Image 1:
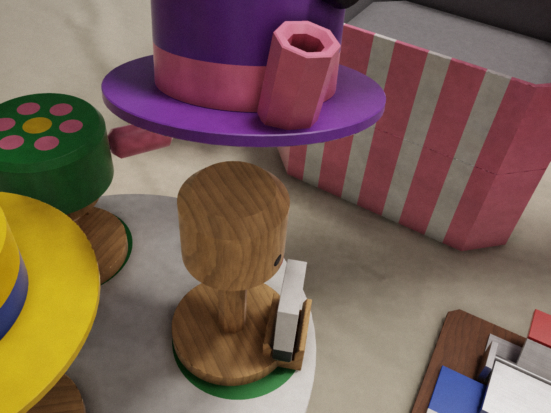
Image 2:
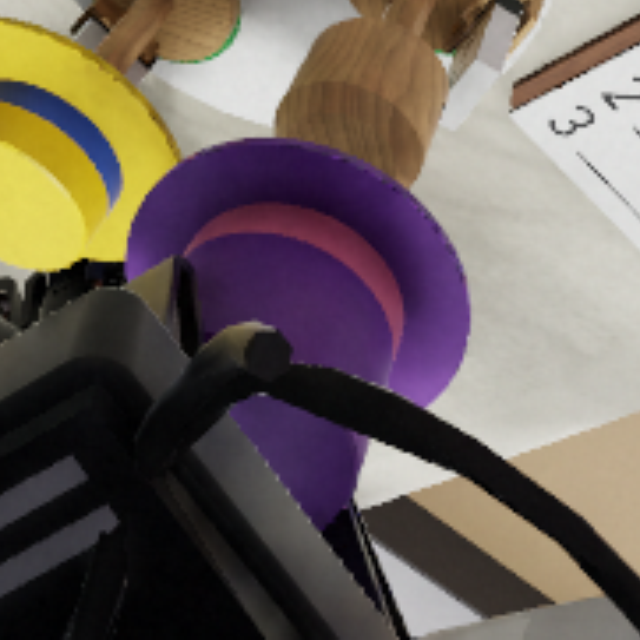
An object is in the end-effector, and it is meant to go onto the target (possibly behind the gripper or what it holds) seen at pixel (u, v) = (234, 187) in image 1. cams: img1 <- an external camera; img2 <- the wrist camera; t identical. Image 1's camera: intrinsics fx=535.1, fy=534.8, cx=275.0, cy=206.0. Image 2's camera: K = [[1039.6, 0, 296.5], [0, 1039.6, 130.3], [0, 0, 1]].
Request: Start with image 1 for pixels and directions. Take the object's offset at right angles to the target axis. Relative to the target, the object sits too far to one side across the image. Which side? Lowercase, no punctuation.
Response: right
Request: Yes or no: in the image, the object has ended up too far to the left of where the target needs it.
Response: No
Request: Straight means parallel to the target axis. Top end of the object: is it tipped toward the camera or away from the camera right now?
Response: away
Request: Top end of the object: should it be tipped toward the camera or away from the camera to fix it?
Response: toward
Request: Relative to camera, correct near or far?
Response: Far
